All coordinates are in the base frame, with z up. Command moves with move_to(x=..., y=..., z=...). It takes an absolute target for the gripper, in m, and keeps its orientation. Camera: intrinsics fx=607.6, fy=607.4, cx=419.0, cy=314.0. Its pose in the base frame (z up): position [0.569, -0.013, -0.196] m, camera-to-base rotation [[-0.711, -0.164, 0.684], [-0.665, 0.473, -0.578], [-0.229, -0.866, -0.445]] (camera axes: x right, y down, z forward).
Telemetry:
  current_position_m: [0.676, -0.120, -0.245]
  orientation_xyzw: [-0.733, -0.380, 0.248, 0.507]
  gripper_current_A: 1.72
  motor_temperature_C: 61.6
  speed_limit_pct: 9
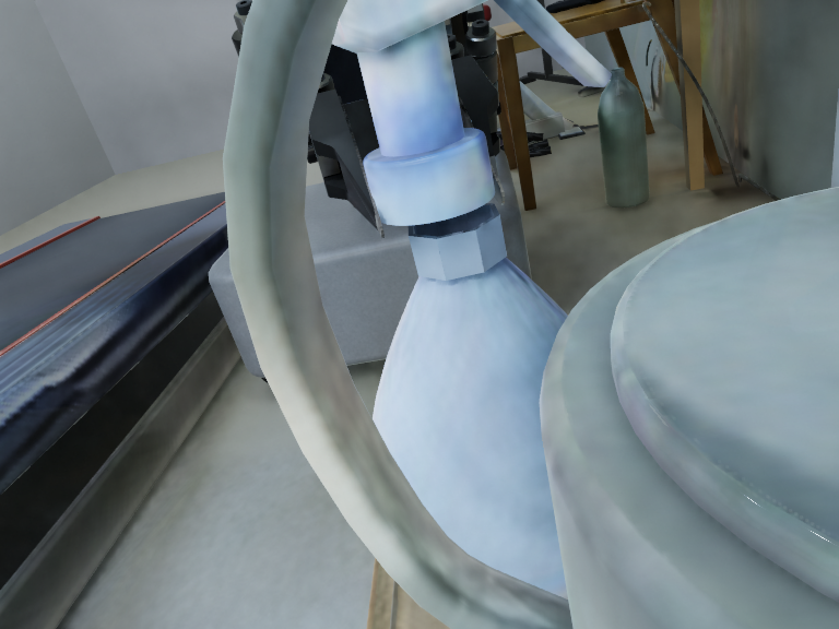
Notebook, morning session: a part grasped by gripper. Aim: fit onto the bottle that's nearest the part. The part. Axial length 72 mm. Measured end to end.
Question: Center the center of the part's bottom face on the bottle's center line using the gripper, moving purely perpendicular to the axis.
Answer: move_to(x=0.675, y=-0.124, z=-0.245)
